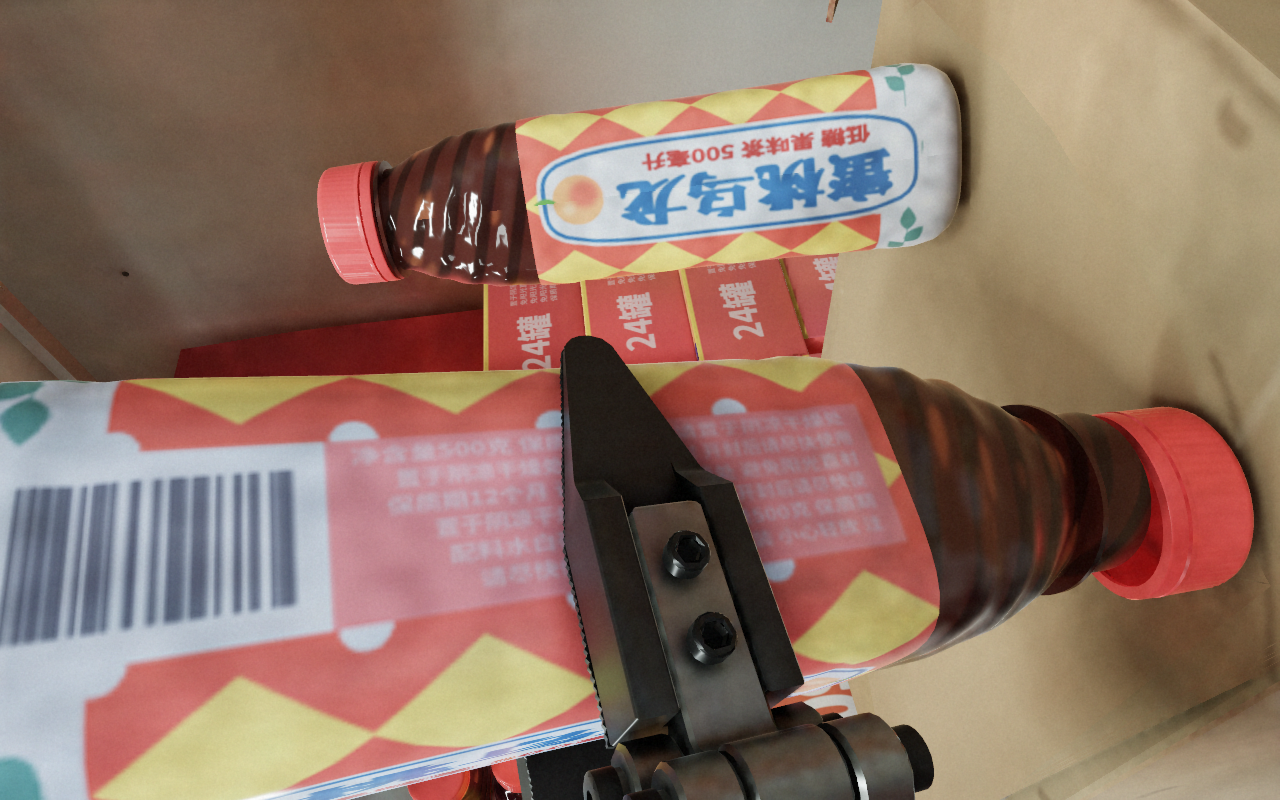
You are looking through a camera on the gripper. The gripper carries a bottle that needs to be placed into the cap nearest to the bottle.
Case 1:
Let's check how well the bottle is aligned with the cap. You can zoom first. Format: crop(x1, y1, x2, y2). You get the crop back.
crop(560, 80, 1280, 800)
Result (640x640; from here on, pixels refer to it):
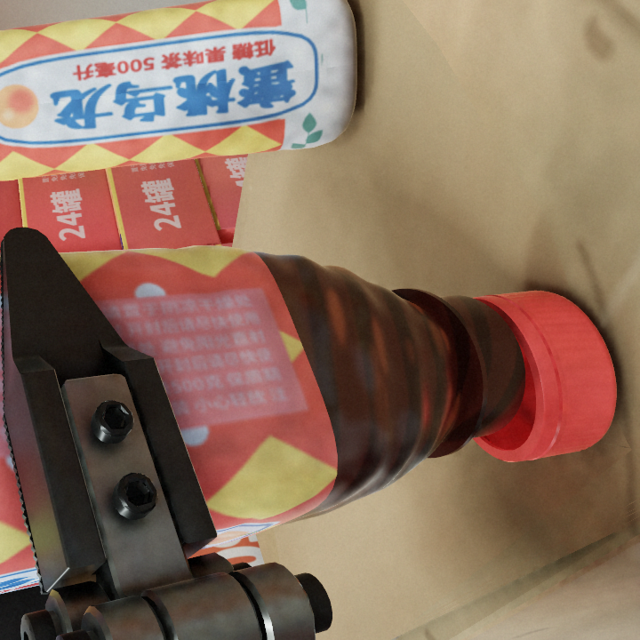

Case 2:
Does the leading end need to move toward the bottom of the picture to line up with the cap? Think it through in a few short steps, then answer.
Leading end at (460, 365), cap at (487, 378)
Gap along the axis ≈ 7.3 mm
Pushed straight in, it lands at (489, 361)
Its miss has a component of 16.9 px toward the top of the picture
Scale that way ≈ 4.25 px/mm
Offset = 16.9 / 4.25 = 4.0 mm
Answer: yes

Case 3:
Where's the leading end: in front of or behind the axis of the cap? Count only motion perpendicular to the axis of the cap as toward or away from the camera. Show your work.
Leading end at (460, 365), cap at (487, 378)
Gap along the axis ≈ 7.3 mm
Pushed straight in, it lands at (489, 361)
Its miss has a component of 6.1 px toward the viewer
Scale that way ≈ 2.37 px/mm
Offset = 6.1 / 2.37 = 2.6 mm
Answer: in front

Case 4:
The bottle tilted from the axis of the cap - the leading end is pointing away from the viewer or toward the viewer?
away

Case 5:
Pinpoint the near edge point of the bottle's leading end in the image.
(522, 355)

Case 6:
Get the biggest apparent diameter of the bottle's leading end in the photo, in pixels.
145

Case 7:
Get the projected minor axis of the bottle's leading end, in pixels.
114

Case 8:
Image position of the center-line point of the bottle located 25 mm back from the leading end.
(376, 377)

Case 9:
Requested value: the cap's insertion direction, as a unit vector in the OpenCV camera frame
[0.99, -0.13, 0.02]

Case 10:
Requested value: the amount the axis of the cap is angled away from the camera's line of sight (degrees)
60

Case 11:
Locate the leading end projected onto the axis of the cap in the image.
(458, 382)
